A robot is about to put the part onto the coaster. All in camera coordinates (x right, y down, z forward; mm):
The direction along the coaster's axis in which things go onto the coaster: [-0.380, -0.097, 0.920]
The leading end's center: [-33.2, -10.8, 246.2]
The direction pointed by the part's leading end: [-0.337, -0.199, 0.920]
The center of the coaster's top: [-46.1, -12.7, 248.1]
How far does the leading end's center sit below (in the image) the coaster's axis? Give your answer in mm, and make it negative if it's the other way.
+1.7
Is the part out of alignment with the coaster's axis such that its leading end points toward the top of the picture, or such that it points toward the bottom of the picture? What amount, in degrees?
up, 6°
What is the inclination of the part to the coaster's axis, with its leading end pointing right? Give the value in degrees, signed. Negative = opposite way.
+3
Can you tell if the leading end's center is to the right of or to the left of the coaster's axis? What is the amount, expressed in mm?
right, 11.2 mm
